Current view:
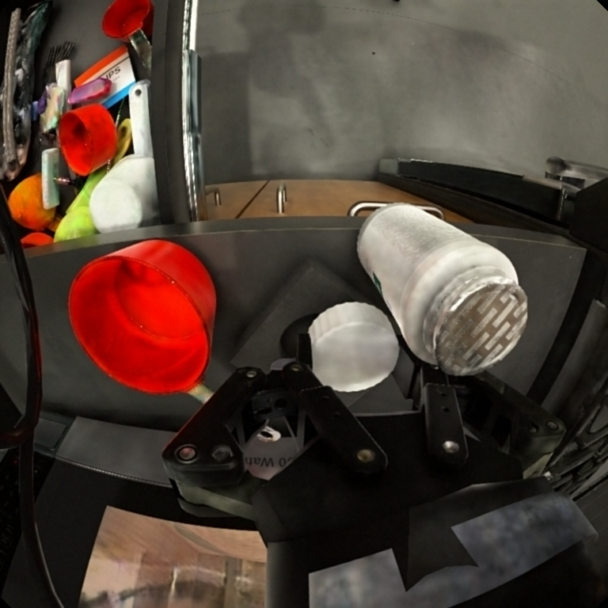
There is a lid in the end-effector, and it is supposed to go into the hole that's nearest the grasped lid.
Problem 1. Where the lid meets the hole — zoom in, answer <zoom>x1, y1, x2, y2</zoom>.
<zoom>210, 240, 470, 500</zoom>
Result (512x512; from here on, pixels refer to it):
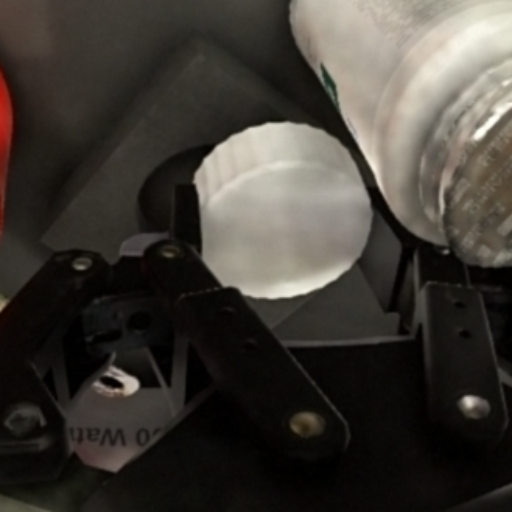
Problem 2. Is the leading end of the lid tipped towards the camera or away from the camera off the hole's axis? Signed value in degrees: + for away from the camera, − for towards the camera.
-1
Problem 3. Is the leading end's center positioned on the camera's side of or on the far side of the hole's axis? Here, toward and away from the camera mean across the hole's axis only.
Camera's side
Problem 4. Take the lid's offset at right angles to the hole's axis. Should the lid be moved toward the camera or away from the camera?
away from the camera
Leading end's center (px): (275, 196)
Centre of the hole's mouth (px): (215, 211)
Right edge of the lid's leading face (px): (358, 178)
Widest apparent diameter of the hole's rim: 158 px
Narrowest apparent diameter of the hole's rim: 125 px
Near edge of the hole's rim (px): (198, 145)
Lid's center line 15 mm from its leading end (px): (283, 228)
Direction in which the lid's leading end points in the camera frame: [-0.02, -0.50, 0.86]
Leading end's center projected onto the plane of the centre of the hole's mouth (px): (268, 172)
